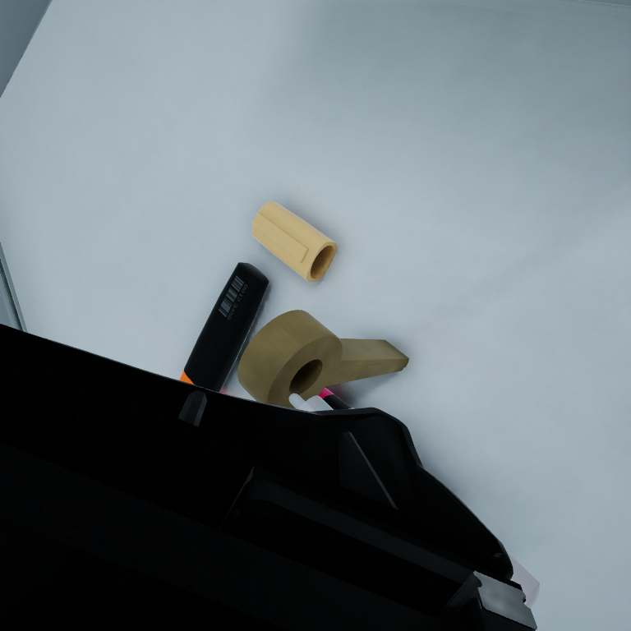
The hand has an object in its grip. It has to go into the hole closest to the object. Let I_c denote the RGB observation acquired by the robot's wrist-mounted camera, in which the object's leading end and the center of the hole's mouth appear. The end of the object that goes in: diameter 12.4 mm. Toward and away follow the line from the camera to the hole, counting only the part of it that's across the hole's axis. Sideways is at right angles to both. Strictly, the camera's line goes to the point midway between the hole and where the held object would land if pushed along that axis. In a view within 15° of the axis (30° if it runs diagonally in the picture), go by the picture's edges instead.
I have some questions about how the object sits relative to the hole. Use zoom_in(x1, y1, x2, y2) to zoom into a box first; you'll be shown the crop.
zoom_in(230, 340, 340, 450)
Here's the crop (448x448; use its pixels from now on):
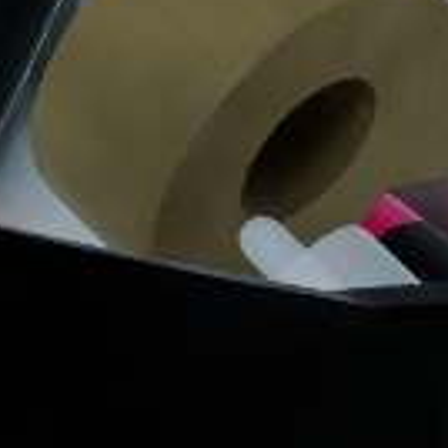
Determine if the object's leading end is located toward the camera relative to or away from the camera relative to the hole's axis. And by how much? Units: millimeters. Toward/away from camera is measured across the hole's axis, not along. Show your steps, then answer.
Leading end at (246, 224), hole at (310, 151)
Gap along the axis ≈ 0.4 mm
Pushed straight in, it lands at (243, 221)
Its miss has a component of 1.6 px toward the camera
Scale that way ≈ 5.45 px/mm
Offset = 1.6 / 5.45 = 0.3 mm
Answer: Toward, 0.3 mm
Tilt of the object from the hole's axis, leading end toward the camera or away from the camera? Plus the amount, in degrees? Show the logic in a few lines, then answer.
If it were straight, the object would be seen about 63° from end-on
It's seen about 67° from end-on
Its rear end leans 67 - 63 = 4° away from the camera, so its leading end points toward the camera
Answer: Toward, 4 degrees
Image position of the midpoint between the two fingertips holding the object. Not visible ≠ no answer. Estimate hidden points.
(432, 407)
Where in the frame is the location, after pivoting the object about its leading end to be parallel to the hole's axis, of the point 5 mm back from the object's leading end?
(287, 262)
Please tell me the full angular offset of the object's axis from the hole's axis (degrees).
4 degrees
